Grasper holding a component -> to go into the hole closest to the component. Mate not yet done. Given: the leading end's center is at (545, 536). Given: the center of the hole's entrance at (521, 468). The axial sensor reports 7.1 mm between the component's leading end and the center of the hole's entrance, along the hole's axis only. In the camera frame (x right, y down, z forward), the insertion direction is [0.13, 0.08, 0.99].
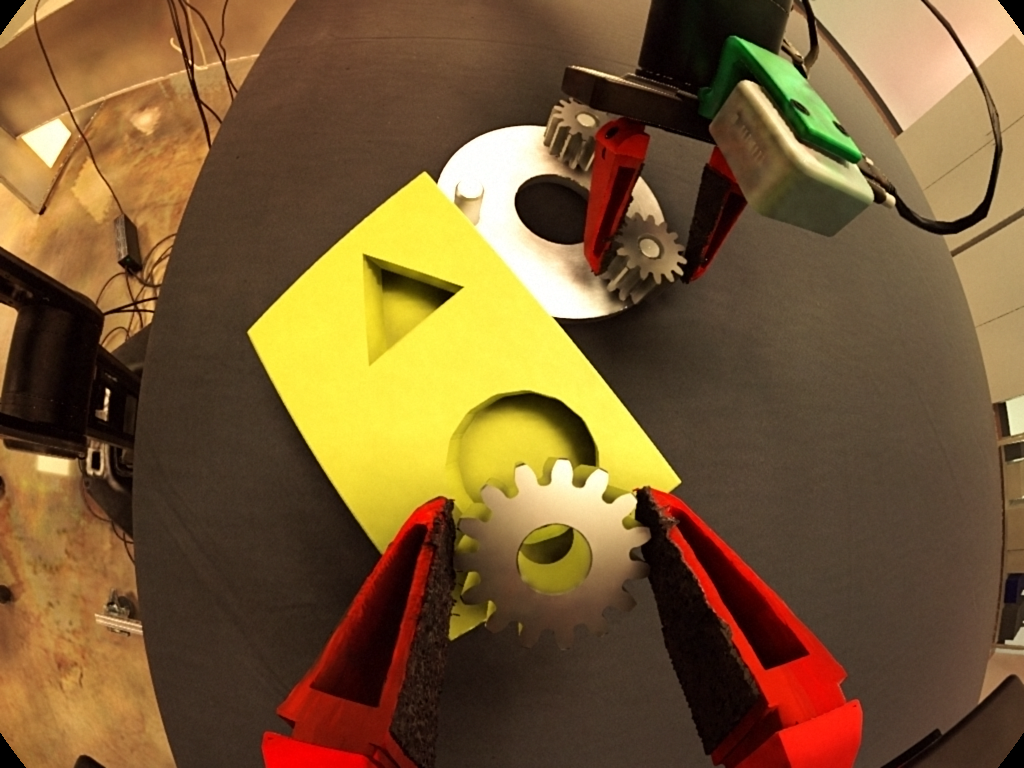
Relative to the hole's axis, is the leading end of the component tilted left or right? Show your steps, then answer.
Leading end at (545, 536)
20 mm back along its center line: (552, 554)
If it were straight, that would be at (540, 561)
The difference has a component of 11.9 px right
At about 4.63 px/mm, that's 11.9 / 4.63 = 2.6 mm
Its rear end leans asin(2.6 / 20) = 7° that way, so its leading end points left
Answer: left

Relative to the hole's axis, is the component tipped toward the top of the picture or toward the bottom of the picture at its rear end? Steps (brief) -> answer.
Leading end at (545, 536)
20 mm back along its center line: (552, 554)
If it were straight, that would be at (540, 561)
The difference has a component of 7.0 px toward the top of the picture
At about 4.27 px/mm, that's 7.0 / 4.27 = 1.6 mm
Its rear end leans asin(1.6 / 20) = 5° that way, so its leading end points toward the bottom of the picture
Answer: up

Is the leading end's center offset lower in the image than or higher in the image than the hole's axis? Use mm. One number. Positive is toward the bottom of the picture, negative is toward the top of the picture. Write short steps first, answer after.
Leading end at (545, 536), hole at (521, 468)
Gap along the axis ≈ 7.1 mm
Pushed straight in, it lands at (546, 529)
Its miss has a component of 61.1 px toward the bottom of the picture
Scale that way ≈ 3.52 px/mm
Offset = 61.1 / 3.52 = 17.4 mm
Answer: 17.4

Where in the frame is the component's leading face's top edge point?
(545, 456)

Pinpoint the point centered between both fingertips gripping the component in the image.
(547, 529)

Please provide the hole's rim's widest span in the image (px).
155

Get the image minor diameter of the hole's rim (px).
152

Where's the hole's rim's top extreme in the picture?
(521, 389)

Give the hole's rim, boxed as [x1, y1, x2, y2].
[445, 390, 599, 543]

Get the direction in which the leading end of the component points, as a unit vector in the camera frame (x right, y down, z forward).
[0.00, 0.16, 0.99]
